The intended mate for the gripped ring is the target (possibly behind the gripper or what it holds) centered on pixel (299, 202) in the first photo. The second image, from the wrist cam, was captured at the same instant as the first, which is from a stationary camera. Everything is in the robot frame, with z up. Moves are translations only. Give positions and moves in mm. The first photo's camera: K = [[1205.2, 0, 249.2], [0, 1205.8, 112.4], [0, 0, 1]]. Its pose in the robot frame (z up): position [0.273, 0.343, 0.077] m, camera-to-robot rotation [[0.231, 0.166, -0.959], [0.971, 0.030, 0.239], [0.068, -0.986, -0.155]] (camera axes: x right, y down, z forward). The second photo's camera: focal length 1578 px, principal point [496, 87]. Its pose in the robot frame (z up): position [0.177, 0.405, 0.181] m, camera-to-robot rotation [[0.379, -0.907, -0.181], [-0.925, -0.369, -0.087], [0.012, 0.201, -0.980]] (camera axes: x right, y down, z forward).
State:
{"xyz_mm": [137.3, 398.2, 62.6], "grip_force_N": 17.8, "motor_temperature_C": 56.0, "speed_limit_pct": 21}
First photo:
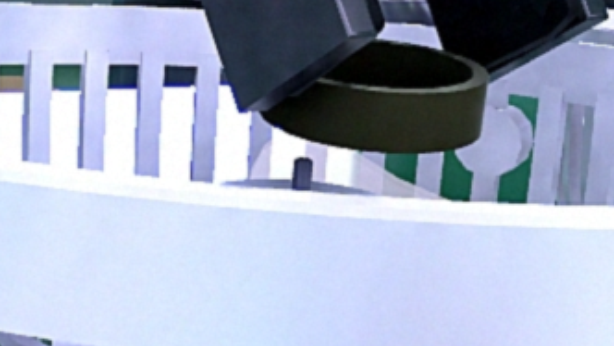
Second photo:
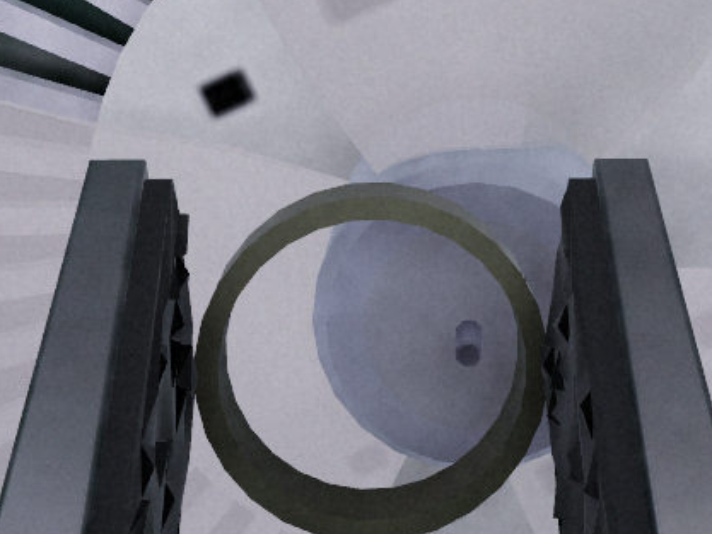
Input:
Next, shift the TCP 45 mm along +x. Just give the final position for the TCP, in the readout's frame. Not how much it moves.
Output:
[182.3, 398.2, 62.6]
